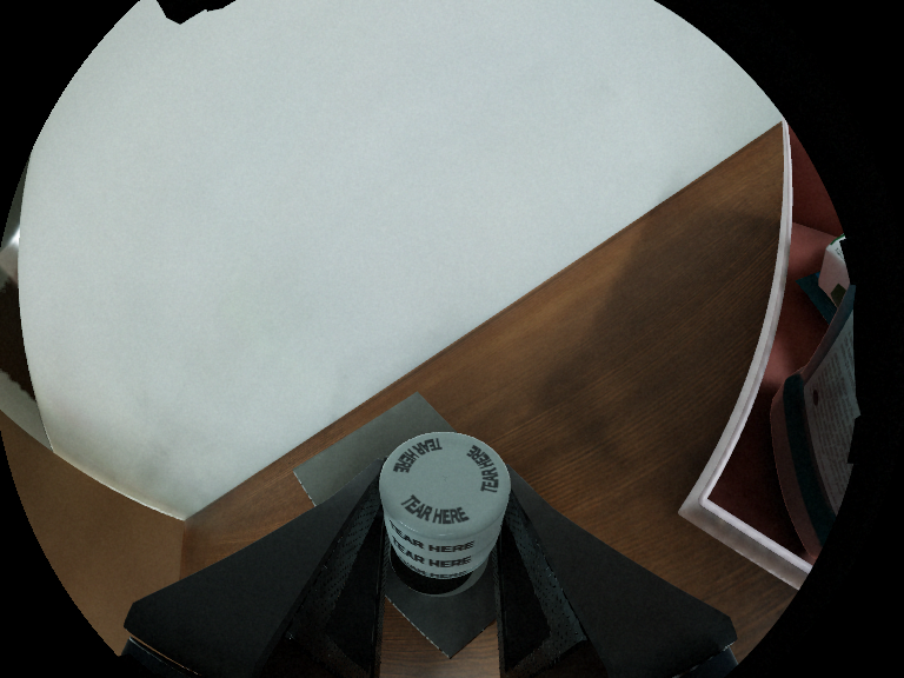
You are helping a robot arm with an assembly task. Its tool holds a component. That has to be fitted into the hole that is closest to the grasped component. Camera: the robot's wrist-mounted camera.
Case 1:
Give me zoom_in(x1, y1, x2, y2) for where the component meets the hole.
zoom_in(350, 440, 570, 660)
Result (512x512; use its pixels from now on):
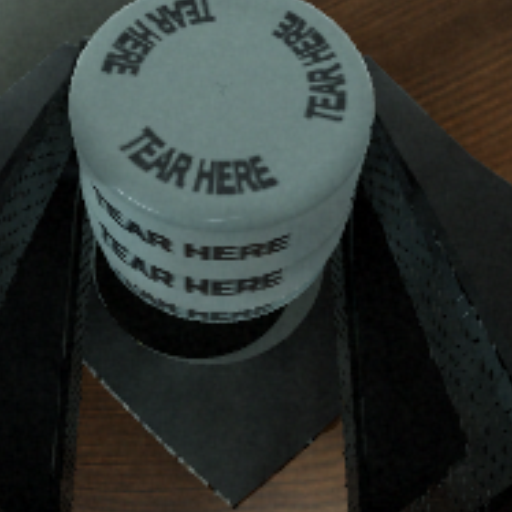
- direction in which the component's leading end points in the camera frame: [-0.04, 0.86, 0.51]
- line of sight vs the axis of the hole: 8.5 deg
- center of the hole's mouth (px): [209, 254]
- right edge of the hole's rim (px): [324, 253]

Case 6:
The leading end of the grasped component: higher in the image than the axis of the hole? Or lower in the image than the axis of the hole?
higher
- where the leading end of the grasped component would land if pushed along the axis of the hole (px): [208, 226]
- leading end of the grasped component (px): [216, 215]
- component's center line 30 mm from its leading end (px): [221, 99]

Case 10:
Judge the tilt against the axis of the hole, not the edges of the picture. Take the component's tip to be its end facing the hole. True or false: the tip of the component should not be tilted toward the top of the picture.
False
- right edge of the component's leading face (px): [335, 211]

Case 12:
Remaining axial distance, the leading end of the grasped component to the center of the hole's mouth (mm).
Can't tell exactly when looking along the axis: probably 5 to 17 mm. A look from the side would settle it.

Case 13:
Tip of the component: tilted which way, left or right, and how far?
5.8° to the right

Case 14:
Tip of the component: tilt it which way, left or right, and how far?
5.8° to the left
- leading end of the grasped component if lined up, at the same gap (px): [217, 246]
